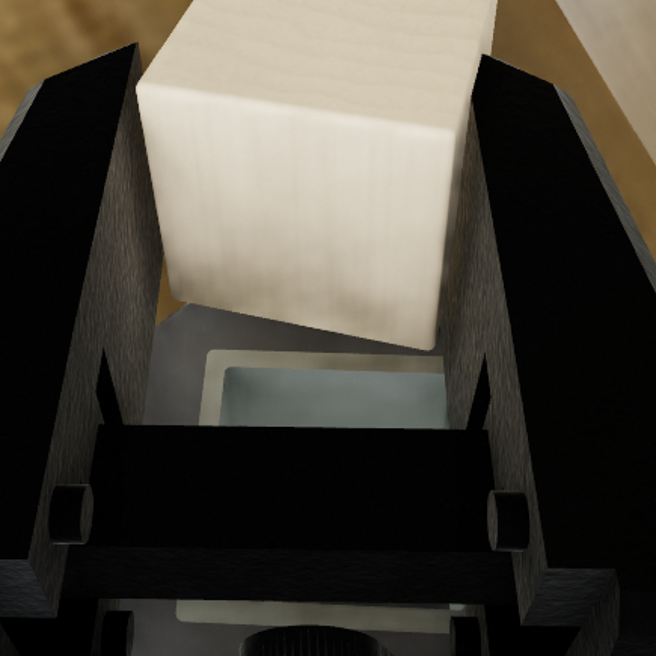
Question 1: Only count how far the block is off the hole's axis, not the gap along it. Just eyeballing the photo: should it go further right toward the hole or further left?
It should go further right.

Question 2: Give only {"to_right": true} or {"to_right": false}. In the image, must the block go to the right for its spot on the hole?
{"to_right": true}

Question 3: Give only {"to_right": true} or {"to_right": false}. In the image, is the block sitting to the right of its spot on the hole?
{"to_right": false}

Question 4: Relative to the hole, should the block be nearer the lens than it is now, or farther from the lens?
Nearer

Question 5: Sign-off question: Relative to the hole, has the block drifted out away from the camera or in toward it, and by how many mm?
Out away from the camera, 17.7 mm

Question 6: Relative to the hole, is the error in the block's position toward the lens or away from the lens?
Away from the lens

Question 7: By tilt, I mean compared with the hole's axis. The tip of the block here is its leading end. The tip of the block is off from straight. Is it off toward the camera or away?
toward

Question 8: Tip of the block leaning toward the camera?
Yes

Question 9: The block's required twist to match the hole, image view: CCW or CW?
CCW

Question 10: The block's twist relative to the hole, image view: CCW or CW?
CW

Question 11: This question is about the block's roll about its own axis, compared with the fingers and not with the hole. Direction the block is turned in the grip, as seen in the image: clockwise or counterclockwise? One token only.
clockwise

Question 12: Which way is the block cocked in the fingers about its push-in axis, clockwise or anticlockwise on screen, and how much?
clockwise, 15.2°
